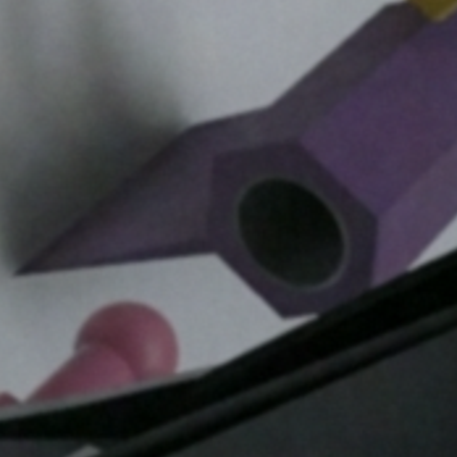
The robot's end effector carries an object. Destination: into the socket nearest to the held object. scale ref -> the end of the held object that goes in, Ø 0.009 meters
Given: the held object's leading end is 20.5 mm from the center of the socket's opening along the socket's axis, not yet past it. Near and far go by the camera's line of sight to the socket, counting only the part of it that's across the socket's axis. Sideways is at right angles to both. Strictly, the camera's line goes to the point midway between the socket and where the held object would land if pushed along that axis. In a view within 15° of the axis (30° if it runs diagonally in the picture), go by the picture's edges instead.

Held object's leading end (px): [153, 326]
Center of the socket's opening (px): [290, 233]
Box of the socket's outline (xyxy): [237, 178, 343, 286]
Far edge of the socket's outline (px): [258, 263]
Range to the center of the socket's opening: 22.0 cm
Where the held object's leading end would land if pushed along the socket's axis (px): [271, 215]
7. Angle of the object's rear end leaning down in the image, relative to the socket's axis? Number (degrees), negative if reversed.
0
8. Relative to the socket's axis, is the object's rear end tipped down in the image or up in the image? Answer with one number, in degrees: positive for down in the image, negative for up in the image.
0
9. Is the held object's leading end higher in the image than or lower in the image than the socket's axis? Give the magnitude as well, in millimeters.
2.4 mm higher
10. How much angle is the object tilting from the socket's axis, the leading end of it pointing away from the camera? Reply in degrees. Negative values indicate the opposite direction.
0
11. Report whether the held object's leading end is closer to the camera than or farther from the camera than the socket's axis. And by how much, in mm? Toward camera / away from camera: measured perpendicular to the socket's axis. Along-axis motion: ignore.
0.2 mm farther
